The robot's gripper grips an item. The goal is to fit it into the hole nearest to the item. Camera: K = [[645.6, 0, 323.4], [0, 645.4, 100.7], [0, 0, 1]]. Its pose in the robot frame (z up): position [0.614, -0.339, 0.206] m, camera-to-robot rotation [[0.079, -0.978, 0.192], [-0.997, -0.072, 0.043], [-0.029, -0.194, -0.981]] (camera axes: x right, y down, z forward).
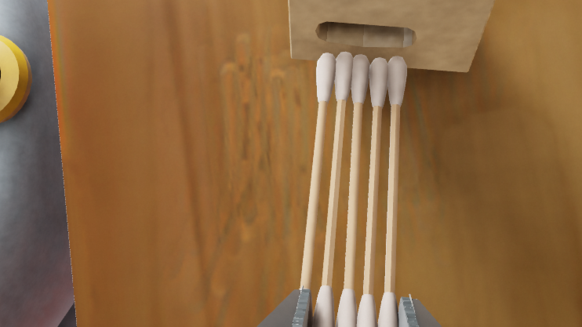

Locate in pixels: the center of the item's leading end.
(363, 54)
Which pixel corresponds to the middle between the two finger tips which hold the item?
(351, 303)
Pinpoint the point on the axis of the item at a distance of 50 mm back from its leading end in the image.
(350, 261)
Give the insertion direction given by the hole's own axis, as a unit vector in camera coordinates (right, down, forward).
[0.08, -0.86, 0.51]
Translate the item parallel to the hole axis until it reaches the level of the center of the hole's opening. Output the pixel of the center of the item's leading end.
(365, 30)
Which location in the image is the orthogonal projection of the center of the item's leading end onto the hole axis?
(364, 60)
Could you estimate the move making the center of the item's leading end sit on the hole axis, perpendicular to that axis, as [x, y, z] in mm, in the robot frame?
[-0.8, -0.3, -2.2]
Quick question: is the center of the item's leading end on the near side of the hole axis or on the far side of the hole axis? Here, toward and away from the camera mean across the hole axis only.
near side
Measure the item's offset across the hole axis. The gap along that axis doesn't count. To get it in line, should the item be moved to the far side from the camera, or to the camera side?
To the far side from the camera, 2 mm.
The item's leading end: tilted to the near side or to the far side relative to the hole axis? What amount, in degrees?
0°
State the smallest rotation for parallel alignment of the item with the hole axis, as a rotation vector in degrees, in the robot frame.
[0, 0, 0]
